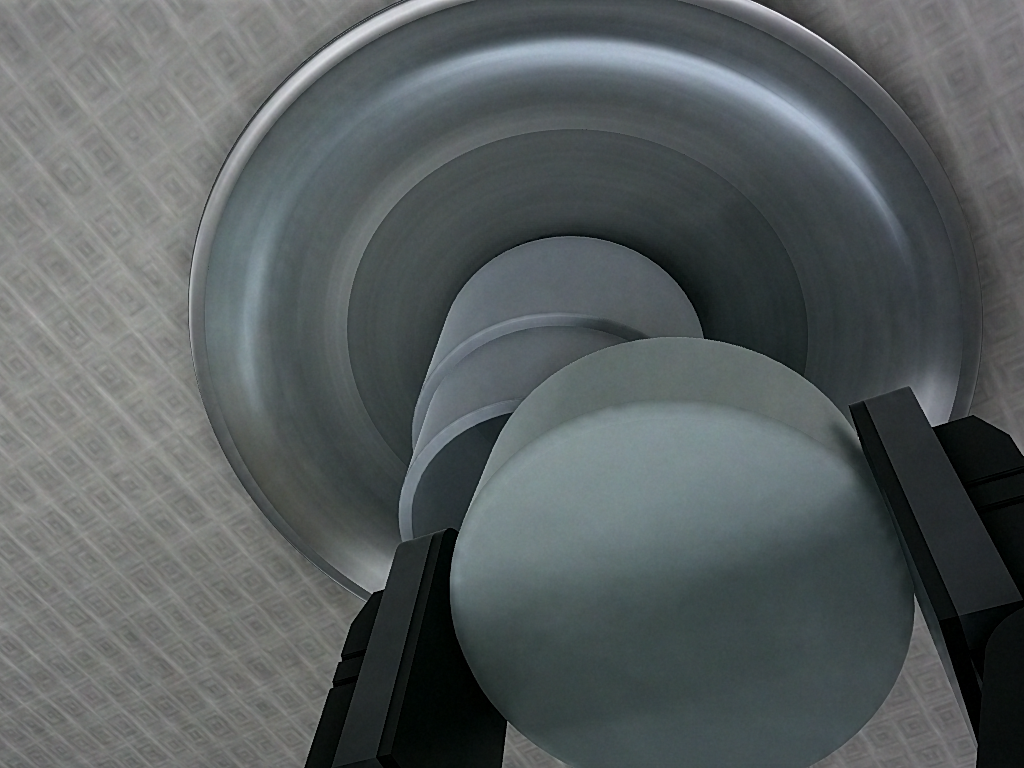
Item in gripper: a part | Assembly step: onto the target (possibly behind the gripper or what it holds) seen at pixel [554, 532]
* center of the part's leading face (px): (673, 521)
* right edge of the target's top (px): (715, 538)
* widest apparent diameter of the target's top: 318 px
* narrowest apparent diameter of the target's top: 247 px
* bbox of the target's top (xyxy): [397, 396, 714, 647]
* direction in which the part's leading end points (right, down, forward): [0.15, -0.36, 0.92]
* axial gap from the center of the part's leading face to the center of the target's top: 5 mm
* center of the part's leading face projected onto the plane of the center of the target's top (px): (672, 497)

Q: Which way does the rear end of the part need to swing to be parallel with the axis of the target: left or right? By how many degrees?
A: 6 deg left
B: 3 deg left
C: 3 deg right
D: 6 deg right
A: C

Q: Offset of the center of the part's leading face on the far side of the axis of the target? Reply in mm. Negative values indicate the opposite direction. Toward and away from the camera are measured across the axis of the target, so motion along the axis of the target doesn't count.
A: -7

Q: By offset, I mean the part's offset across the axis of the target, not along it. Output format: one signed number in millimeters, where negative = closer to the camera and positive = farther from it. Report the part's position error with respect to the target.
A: -7

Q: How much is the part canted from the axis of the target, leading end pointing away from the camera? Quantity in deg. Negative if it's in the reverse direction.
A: 9

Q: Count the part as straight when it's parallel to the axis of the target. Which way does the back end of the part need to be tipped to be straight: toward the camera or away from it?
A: The back end needs to be tipped away from the camera.
